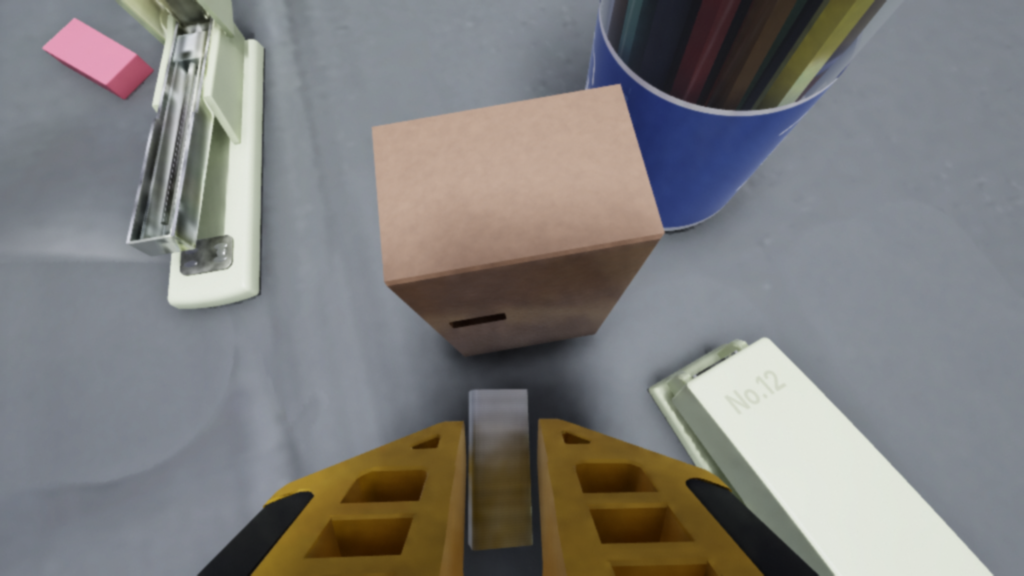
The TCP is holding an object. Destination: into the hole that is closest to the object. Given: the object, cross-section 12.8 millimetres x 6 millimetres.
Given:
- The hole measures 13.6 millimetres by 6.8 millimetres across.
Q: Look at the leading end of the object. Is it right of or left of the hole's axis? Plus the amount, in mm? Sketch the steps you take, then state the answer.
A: Leading end at [498, 390], hole at [478, 320]
Gap along the axis ≈ 17.1 mm
Pushed straight in, it lands at [487, 319]
Its miss has a component of 9.2 px right
Scale that way ≈ 4.12 px/mm
Offset = 9.2 / 4.12 = 2.2 mm
So: Right, 2.2 mm
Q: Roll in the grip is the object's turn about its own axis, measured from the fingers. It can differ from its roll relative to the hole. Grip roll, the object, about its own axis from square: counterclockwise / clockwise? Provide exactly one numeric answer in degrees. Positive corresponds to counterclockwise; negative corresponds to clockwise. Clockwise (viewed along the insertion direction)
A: -12
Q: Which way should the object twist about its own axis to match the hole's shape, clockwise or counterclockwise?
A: Counterclockwise
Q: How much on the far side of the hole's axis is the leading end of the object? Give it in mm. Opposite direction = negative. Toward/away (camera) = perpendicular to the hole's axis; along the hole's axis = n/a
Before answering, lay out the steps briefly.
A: Leading end at [498, 390], hole at [478, 320]
Gap along the axis ≈ 17.1 mm
Pushed straight in, it lands at [487, 319]
Its miss has a component of 0.3 px away from the camera
Scale that way ≈ 0.98 px/mm
Offset = 0.3 / 0.98 = 0.3 mm
So: 0.3
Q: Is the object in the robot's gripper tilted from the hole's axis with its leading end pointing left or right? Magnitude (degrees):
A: Right, 8 deg
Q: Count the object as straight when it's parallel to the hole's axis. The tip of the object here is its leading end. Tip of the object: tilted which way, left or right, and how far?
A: 8° to the right
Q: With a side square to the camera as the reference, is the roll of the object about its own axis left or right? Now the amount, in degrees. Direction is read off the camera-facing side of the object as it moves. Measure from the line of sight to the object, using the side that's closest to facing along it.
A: Right, 12 deg
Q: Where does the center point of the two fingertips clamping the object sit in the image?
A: [501, 434]
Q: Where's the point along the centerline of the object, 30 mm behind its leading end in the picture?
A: [500, 536]
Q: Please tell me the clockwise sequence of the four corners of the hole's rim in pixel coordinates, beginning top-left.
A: [448, 322], [504, 312], [506, 319], [453, 328]
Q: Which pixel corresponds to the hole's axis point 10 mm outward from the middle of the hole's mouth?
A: [484, 361]
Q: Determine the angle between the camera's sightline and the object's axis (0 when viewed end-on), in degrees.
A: 86 deg
